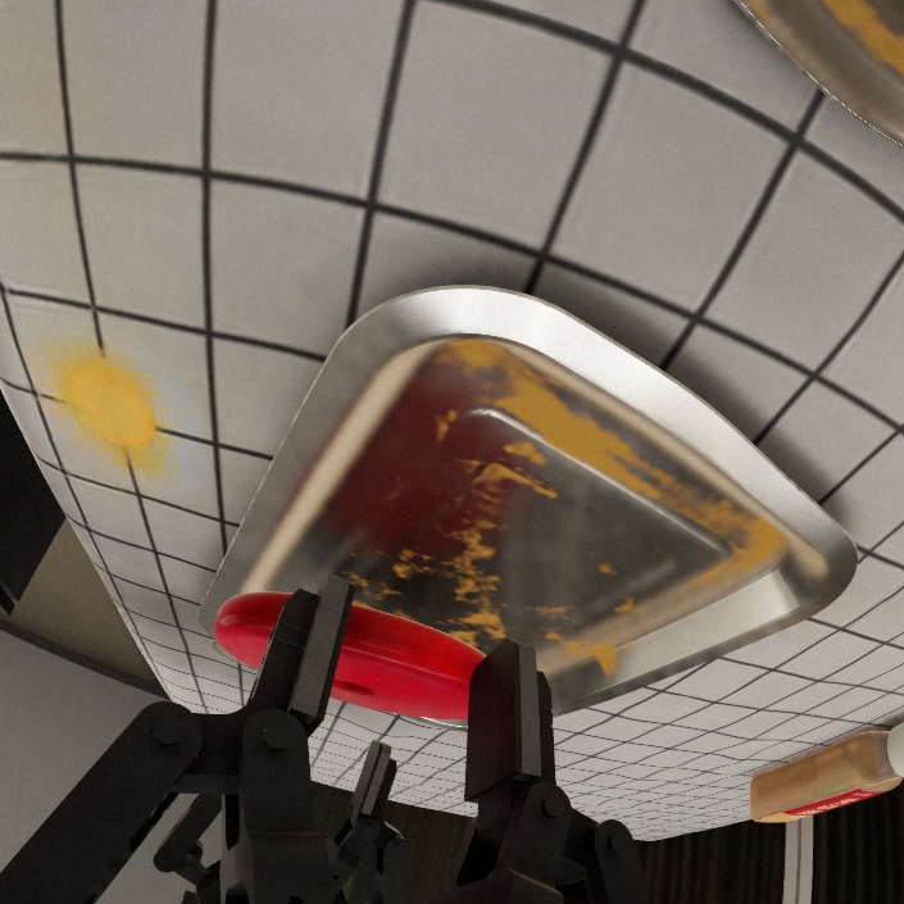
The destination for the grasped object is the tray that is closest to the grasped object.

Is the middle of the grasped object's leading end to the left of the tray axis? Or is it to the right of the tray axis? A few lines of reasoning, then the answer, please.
Leading end at (361, 646), tray at (464, 630)
Gap along the axis ≈ 23.7 mm
Pushed straight in, it lands at (377, 587)
Its miss has a component of 94.5 px to the left
Scale that way ≈ 2.69 px/mm
Offset = 94.5 / 2.69 = 35.1 mm
Final answer: Left
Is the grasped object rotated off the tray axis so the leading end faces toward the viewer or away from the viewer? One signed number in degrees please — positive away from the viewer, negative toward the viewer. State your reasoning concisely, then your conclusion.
If it were straight, the grasped object would be seen about 68° from end-on
It's seen about 76° from end-on
Its rear end leans 76 - 68 = 8° away from the viewer, so its leading end points toward the viewer
Final answer: -8
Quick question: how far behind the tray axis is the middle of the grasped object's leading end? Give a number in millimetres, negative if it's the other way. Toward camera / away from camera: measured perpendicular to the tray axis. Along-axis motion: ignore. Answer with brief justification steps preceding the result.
Leading end at (361, 646), tray at (464, 630)
Gap along the axis ≈ 23.7 mm
Pushed straight in, it lands at (377, 587)
Its miss has a component of 25.2 px toward the viewer
Scale that way ≈ 1.22 px/mm
Offset = 25.2 / 1.22 = 20.7 mm
Final answer: -20.7
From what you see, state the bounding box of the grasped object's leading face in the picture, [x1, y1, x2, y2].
[227, 587, 501, 687]
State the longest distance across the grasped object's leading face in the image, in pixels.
283 px
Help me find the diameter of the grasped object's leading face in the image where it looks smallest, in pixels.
69 px
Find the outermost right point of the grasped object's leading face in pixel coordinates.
(499, 677)
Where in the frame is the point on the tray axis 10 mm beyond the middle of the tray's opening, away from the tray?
(460, 653)
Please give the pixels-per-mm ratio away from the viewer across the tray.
1.1
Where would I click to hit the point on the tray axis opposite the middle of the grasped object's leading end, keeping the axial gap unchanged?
(455, 687)
